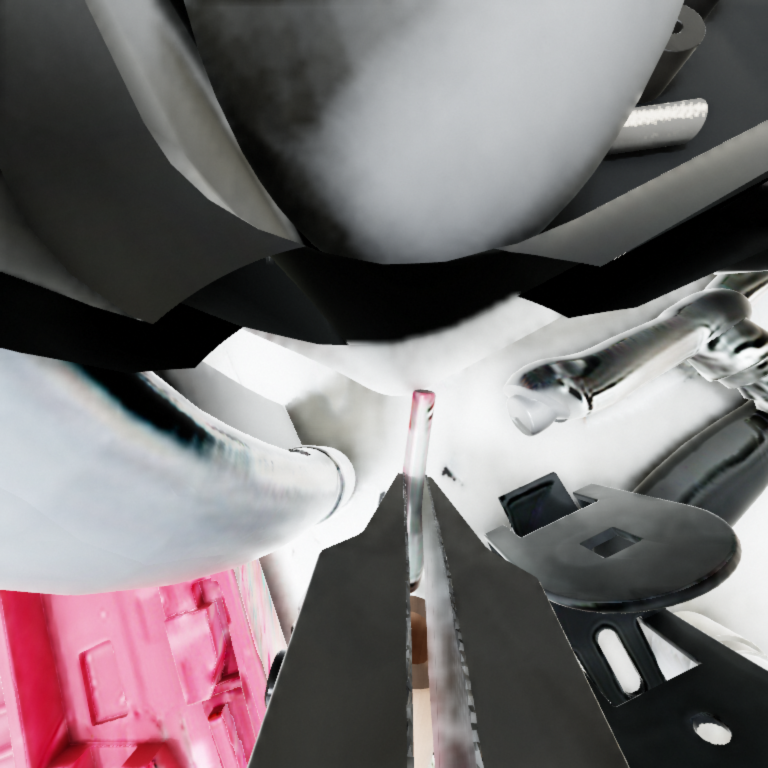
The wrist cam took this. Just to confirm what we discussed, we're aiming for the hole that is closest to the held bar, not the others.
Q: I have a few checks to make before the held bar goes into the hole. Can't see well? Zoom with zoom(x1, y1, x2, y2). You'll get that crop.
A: zoom(200, 420, 530, 750)
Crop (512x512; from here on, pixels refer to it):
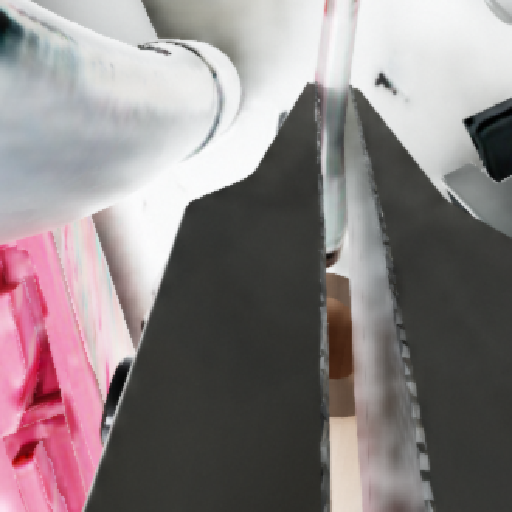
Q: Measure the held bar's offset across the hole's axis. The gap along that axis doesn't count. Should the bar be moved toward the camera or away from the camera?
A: toward the camera
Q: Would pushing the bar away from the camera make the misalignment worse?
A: Yes
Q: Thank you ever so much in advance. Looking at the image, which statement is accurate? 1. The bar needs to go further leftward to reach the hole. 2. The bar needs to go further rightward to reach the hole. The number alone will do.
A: 2
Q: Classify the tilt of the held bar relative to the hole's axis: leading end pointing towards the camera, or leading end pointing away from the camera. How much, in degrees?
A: Towards, 9.9°
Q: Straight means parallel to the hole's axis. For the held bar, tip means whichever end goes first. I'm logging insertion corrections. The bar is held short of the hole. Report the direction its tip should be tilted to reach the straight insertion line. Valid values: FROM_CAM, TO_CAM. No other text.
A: FROM_CAM
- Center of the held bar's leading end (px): (313, 249)
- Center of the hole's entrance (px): (328, 334)
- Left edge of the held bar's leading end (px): (285, 242)
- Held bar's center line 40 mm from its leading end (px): (344, 18)
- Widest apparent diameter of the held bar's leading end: 58 px
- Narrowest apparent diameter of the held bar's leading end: 43 px
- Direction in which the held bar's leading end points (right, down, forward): [-0.11, 0.99, 0.13]
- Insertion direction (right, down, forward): [-0.09, 0.95, 0.29]
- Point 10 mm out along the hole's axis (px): (336, 285)
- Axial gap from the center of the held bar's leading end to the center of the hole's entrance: 0.0037 m
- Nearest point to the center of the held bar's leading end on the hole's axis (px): (331, 316)
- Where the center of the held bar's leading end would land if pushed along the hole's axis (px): (311, 266)
